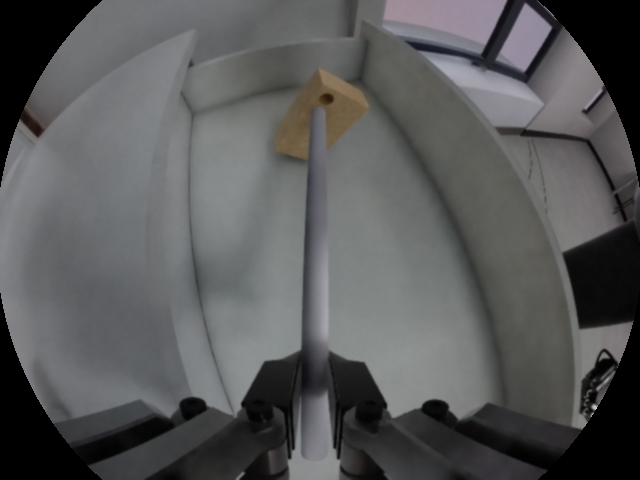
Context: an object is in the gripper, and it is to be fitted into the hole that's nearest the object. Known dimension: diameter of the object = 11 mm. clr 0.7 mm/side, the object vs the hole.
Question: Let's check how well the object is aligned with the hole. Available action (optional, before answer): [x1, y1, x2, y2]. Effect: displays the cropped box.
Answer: [270, 80, 370, 180]
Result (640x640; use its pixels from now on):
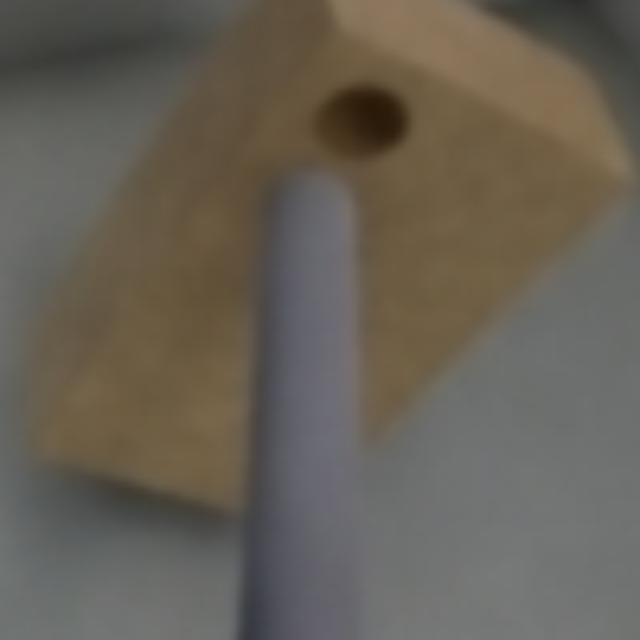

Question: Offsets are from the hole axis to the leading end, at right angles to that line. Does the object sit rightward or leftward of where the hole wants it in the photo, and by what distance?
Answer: Leftward, 8.7 mm

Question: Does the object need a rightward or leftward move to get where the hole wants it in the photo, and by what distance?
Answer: Rightward, 8.7 mm

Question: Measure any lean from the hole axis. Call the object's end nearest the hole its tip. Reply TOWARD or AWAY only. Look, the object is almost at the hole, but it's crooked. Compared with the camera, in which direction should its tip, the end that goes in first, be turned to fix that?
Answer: TOWARD

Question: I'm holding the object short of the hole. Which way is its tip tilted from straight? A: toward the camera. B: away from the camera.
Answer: B

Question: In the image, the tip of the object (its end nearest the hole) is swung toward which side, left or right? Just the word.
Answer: right

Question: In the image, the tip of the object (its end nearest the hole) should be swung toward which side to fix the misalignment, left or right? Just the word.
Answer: left

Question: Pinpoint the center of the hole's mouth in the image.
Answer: [361, 123]

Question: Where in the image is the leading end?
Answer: [308, 200]

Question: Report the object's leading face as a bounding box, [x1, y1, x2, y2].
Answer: [265, 164, 352, 235]

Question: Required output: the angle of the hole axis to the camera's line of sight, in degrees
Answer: 36°

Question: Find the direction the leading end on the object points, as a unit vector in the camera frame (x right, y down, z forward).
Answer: [0.00, -0.90, 0.44]

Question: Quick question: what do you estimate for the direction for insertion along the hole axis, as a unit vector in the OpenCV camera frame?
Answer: [-0.12, -0.94, 0.32]

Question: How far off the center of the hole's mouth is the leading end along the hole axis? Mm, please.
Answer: 11.2 mm

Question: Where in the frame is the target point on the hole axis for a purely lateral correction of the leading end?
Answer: [374, 173]

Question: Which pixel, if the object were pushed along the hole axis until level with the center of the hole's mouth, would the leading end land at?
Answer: [298, 150]
